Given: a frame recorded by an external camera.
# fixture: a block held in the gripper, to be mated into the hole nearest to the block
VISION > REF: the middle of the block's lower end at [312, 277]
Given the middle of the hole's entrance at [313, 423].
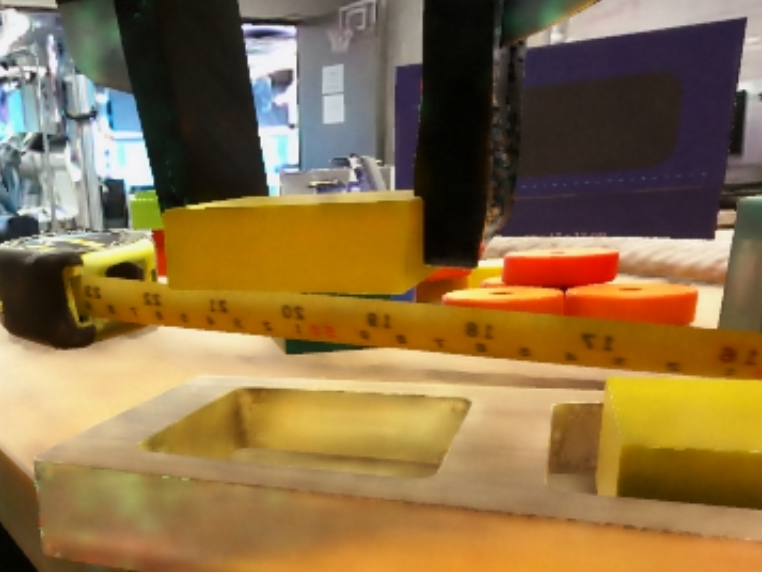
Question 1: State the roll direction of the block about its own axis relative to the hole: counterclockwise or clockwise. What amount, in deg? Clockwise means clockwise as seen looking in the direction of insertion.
clockwise, 1.4°

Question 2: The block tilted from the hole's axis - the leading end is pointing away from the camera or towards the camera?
away

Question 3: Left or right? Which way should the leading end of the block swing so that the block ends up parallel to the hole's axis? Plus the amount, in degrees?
right, 0.8°

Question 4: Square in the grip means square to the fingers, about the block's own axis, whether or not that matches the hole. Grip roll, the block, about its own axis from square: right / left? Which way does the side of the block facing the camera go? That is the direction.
right

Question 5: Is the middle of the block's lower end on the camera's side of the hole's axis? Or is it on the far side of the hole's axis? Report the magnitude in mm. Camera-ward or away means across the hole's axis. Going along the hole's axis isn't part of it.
far side, 2.4 mm

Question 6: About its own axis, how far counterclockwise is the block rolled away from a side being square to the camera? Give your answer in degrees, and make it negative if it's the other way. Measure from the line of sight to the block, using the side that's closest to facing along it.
-18.6
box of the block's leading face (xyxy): [166, 264, 448, 295]
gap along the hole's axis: 20.6 mm
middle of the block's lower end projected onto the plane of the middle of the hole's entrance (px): [314, 419]
